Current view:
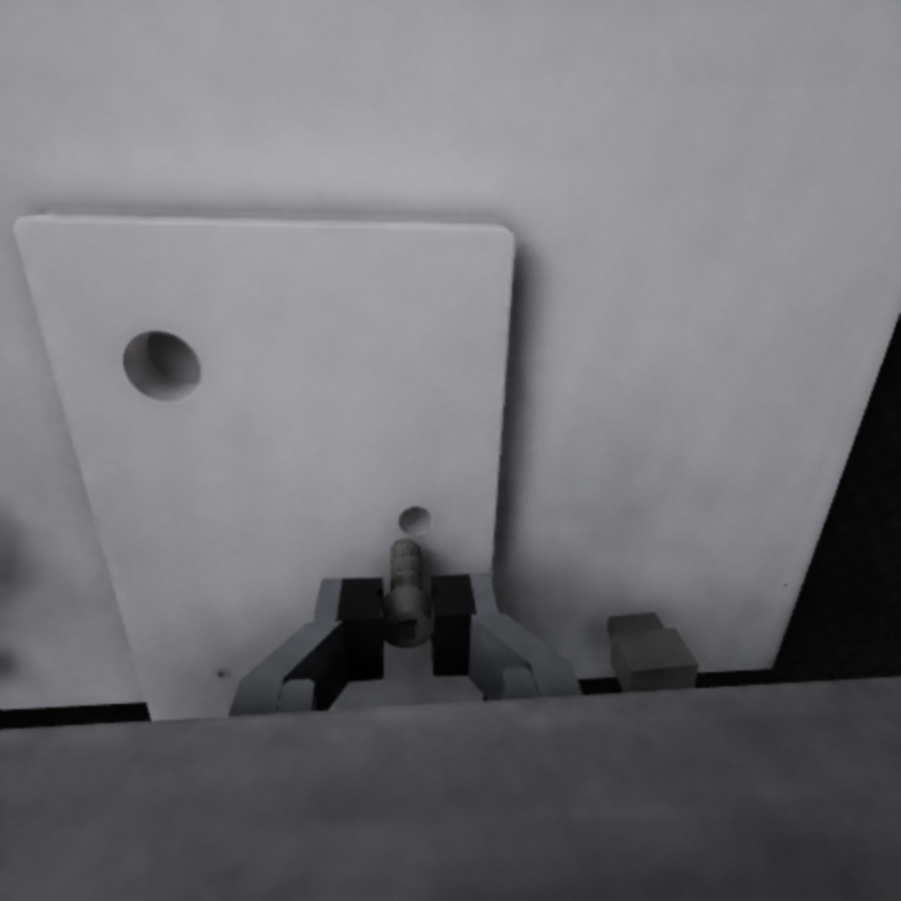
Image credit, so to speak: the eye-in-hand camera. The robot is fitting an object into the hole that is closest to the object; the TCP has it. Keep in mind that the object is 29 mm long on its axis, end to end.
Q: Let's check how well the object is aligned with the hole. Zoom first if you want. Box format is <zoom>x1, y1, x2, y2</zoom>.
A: <zoom>330, 500, 510, 680</zoom>
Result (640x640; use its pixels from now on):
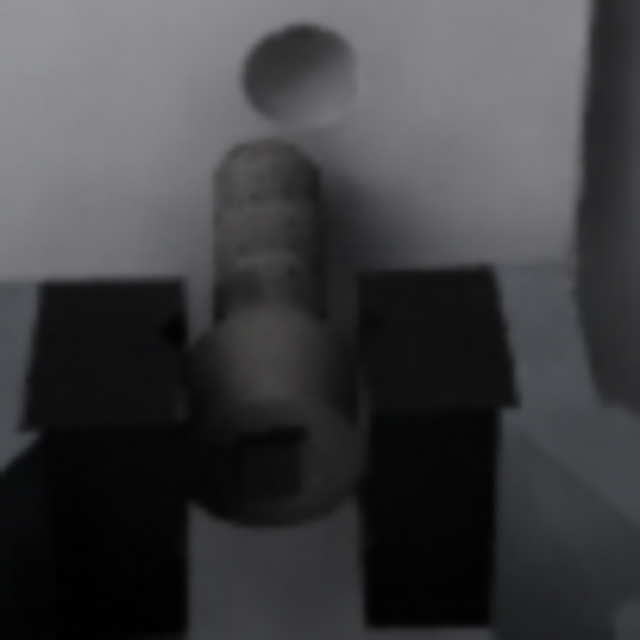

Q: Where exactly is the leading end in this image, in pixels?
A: x=267, y=176

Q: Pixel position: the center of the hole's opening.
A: x=302, y=78

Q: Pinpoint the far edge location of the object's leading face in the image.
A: x=269, y=216

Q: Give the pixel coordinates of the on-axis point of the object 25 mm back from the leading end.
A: x=271, y=425

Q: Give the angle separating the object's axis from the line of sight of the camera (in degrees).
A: 41°

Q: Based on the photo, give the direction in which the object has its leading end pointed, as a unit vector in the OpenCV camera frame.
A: [-0.08, -0.52, 0.85]

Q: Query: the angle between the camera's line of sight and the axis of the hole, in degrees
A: 32°

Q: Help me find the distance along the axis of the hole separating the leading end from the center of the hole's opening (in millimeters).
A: 1.8 mm

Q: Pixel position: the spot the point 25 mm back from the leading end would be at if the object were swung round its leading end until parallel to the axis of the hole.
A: x=274, y=395

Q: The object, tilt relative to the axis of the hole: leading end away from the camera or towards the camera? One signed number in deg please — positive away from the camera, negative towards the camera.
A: -6

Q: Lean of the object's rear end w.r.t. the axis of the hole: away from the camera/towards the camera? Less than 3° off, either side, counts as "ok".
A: away

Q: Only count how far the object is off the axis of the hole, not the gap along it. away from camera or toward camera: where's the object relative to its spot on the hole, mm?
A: away from camera, 7.6 mm

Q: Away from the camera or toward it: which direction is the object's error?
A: Away from the camera.

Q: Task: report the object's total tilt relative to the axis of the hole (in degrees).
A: 6°
